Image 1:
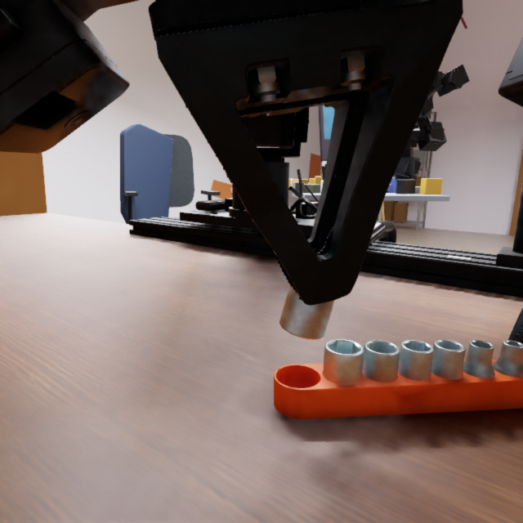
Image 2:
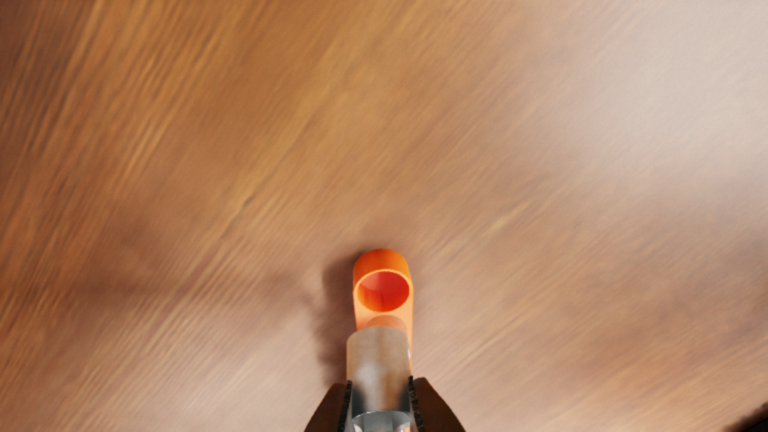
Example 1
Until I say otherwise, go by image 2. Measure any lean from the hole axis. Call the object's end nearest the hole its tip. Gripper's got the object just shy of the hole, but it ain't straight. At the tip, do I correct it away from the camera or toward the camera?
Away
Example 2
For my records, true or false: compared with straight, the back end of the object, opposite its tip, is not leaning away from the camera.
False
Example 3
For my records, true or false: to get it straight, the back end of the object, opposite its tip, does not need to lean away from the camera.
True
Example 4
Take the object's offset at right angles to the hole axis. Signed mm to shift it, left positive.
-3.2 mm
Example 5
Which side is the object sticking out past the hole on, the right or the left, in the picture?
left
